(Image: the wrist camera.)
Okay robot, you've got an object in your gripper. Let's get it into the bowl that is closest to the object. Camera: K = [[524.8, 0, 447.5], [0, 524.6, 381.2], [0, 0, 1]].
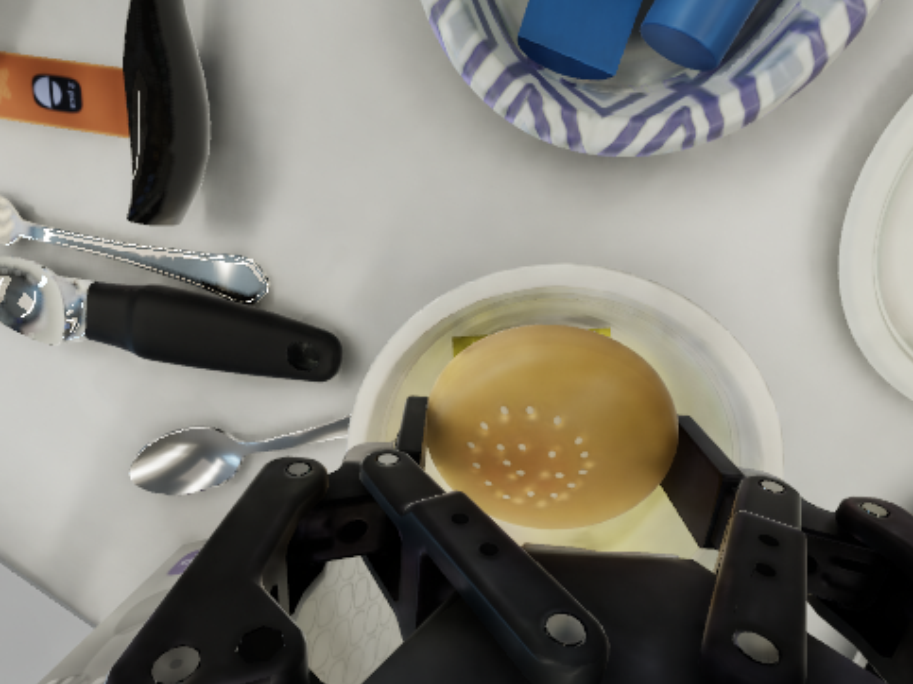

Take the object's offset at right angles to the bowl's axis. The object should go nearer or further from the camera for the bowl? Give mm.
Further, 30 mm.
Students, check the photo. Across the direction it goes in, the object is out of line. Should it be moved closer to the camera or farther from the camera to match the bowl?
Farther
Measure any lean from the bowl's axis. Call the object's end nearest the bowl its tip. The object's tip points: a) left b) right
b
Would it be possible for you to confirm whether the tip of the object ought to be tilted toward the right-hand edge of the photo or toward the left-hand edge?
It ought to be tilted toward the left-hand edge.
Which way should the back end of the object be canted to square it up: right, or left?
It should be canted right.
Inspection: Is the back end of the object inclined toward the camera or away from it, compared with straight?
The back end is inclined 19.6° away from the camera.
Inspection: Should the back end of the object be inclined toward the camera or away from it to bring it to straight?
The back end should be inclined 19.6° toward the camera.
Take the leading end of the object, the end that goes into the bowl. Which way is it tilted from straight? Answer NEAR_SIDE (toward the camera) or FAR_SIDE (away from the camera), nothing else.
NEAR_SIDE
